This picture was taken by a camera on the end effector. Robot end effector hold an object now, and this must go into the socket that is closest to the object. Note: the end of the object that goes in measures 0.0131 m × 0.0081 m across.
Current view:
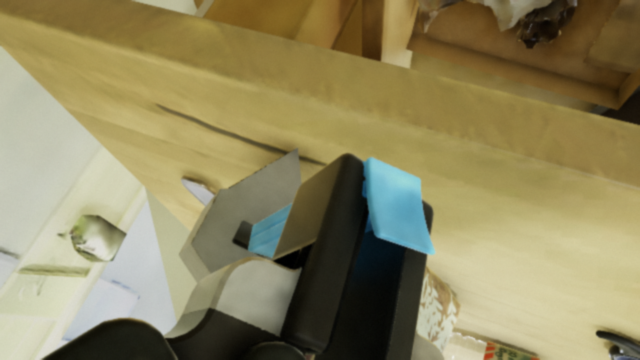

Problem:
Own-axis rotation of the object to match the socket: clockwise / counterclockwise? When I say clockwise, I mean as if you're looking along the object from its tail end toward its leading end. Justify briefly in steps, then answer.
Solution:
Across its leading end, its midline runs from (267, 257) to (271, 231)
Matched to the socket, that would run from (264, 256) to (274, 232)
So it's rolled about 12° counterclockwise
=> Clockwise
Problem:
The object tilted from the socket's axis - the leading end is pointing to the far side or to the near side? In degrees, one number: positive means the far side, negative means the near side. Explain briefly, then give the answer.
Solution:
If it were straight, the object would be seen about 18° from end-on
It's seen about 28° from end-on
Its tail end leans 28 - 18 = 10° to the far side, so its leading end points to the near side
=> -10
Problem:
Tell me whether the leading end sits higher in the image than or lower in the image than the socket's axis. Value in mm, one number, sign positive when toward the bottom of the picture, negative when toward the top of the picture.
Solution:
3.2
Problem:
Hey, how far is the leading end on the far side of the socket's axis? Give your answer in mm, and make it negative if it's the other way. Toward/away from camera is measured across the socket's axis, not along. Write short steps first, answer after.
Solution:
Leading end at (269, 243), socket at (254, 239)
Gap along the axis ≈ 24.6 mm
Pushed straight in, it lands at (249, 251)
Its miss has a component of 9.7 px to the near side
Scale that way ≈ 2.82 px/mm
Offset = 9.7 / 2.82 = 3.4 mm
=> -3.4
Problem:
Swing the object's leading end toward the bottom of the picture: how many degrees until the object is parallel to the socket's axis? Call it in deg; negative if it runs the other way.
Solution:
-1
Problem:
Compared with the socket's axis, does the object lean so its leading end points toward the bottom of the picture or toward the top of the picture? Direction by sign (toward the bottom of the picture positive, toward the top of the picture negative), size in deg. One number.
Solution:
1
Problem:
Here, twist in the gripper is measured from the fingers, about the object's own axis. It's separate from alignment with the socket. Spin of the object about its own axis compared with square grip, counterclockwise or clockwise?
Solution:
Counterclockwise
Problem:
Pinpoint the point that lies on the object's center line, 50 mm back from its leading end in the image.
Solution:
(374, 195)
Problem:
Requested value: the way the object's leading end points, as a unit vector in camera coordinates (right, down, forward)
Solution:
[-0.52, 0.32, 0.79]
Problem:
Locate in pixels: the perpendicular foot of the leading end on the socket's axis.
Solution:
(275, 229)
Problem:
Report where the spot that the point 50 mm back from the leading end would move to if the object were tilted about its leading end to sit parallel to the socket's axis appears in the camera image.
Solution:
(344, 214)
